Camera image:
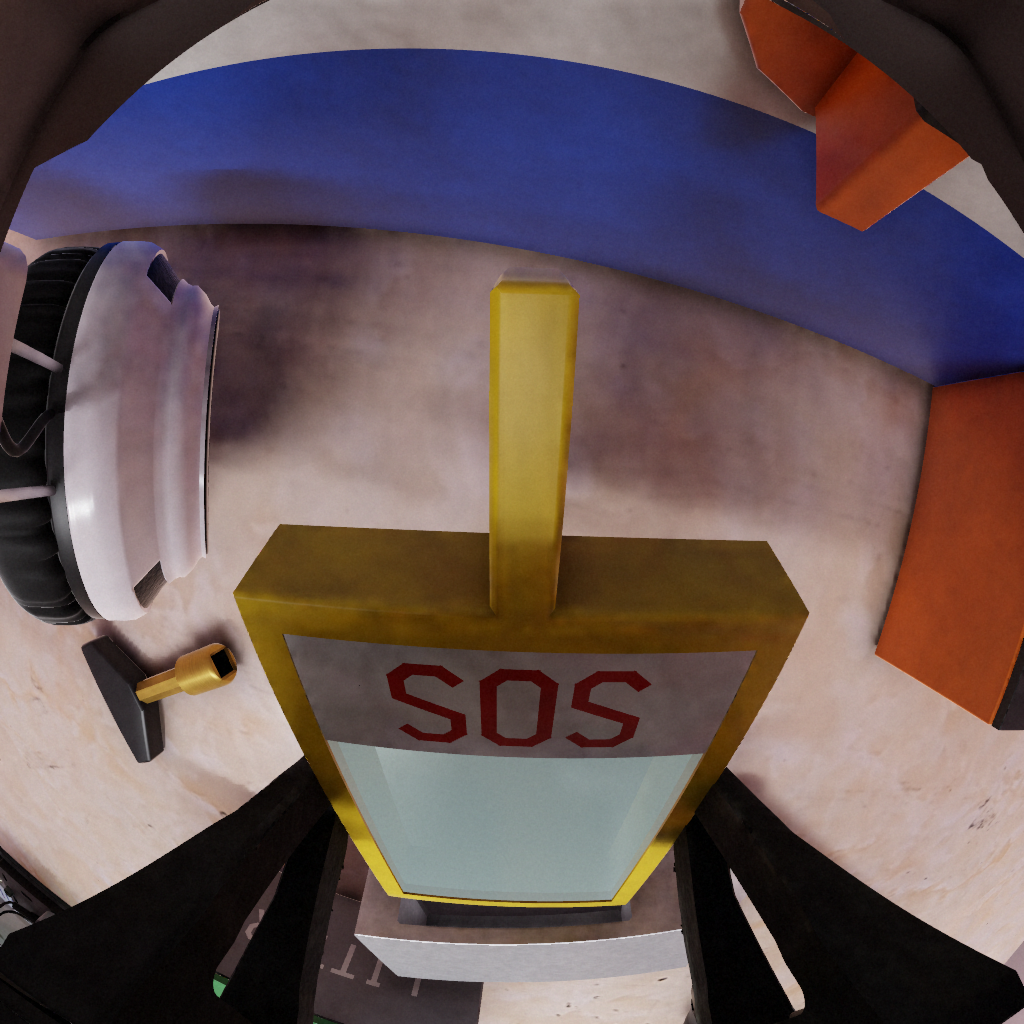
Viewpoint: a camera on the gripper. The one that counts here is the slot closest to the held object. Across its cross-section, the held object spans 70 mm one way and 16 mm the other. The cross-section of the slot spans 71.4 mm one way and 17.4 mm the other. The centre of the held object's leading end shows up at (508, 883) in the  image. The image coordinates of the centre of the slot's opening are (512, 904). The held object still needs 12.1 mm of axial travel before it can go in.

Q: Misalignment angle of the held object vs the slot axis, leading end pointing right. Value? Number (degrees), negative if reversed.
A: -5

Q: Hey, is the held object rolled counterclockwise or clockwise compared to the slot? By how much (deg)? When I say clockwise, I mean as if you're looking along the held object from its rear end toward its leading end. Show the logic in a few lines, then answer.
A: Across its leading end, its midline runs from (390, 872) to (626, 881)
Matched to the slot, that would run from (389, 874) to (626, 879)
So it's rolled about 1° clockwise
Final answer: 1° clockwise

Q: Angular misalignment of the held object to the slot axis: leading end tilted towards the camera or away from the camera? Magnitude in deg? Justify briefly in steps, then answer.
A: If it were straight, the held object would be seen about 26° from end-on
It's seen about 17° from end-on
Its rear end leans 26 - 17 = 9° towards the camera, so its leading end points away from the camera
Final answer: 9° away

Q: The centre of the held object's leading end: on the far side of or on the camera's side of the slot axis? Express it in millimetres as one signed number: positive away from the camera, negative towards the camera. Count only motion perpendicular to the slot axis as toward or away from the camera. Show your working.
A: Leading end at (508, 883), slot at (512, 904)
Gap along the axis ≈ 12.1 mm
Pushed straight in, it lands at (512, 897)
Its miss has a component of 6.1 px away from the camera
Scale that way ≈ 2.72 px/mm
Offset = 6.1 / 2.72 = 2.2 mm
Final answer: +2.2
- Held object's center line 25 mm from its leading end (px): (509, 856)
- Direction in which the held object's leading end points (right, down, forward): [-0.02, 0.85, 0.52]
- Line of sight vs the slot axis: 23°
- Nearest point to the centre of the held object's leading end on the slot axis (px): (508, 889)
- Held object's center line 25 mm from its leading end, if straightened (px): (497, 844)
